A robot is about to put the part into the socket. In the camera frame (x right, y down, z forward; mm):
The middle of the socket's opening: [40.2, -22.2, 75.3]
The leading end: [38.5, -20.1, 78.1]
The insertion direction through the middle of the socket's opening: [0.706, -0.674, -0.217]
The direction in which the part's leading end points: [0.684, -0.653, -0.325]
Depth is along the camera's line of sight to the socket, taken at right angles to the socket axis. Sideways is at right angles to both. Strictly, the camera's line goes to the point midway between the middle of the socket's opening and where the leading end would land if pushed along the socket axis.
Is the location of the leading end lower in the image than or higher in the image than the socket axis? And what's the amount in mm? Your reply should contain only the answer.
Lower, 0.1 mm
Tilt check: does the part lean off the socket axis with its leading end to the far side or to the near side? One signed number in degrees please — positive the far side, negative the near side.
-6
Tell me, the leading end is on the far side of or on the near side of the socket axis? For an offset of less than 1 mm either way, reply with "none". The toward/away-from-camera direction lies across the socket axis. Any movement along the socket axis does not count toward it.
Far side
